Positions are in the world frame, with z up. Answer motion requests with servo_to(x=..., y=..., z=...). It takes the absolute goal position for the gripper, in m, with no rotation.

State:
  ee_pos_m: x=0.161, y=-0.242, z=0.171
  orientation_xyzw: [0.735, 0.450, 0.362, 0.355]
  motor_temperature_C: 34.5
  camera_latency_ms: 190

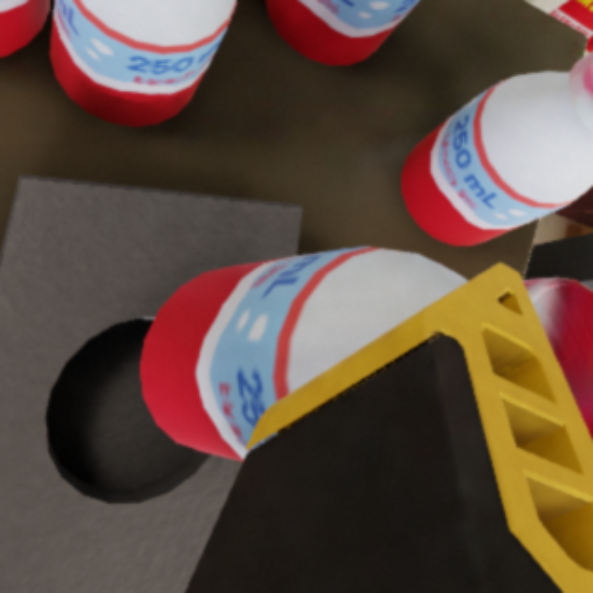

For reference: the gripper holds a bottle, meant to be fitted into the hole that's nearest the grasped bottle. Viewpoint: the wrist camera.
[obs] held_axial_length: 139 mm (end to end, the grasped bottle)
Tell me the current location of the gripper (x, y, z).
x=0.161, y=-0.242, z=0.171
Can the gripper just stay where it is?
servo_to(x=0.161, y=-0.242, z=0.171)
